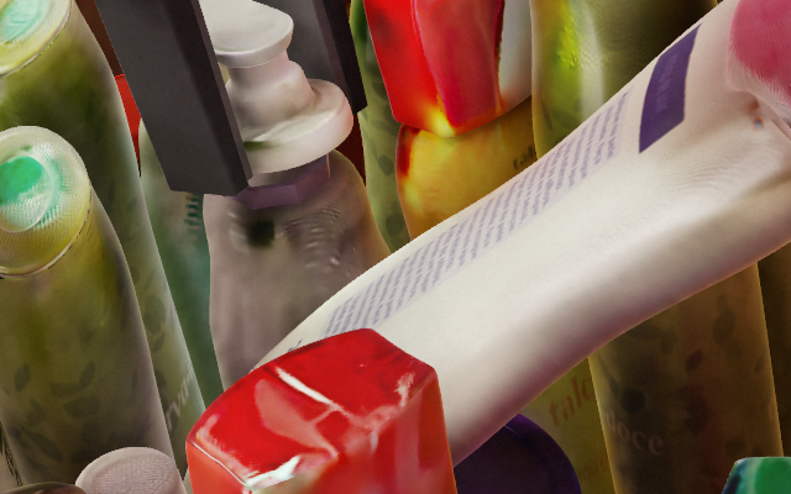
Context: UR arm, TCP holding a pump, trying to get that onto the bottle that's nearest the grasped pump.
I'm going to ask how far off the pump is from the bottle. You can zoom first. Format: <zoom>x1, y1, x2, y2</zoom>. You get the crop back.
<zoom>140, 0, 440, 300</zoom>
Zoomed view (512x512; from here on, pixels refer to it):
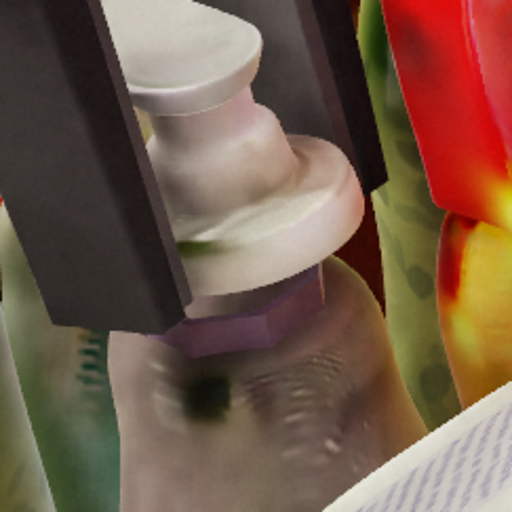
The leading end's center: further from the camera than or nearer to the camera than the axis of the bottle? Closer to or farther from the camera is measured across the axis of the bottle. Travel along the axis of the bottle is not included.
nearer
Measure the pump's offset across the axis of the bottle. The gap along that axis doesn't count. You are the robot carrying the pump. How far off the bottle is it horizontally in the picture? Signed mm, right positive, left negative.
+4.0 mm
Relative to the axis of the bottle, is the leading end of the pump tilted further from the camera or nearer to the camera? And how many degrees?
nearer, 6 degrees
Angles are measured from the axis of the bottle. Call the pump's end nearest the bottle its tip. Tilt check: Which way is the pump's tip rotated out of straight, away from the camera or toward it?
The tip is rotated 6° toward the camera.
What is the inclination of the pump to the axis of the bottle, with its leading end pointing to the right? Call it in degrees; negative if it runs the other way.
6
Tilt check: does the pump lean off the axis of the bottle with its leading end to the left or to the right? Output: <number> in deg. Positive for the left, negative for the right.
-6
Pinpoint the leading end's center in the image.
[250, 238]
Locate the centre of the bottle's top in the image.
[224, 268]
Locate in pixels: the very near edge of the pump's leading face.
[260, 291]
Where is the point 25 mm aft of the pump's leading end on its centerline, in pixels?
[196, 67]
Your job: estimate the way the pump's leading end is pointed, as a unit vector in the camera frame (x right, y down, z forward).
[0.24, 0.84, 0.49]
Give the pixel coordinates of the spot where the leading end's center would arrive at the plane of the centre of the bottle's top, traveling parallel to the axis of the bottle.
[258, 280]
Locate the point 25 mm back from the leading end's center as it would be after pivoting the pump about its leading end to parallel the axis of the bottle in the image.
[217, 72]
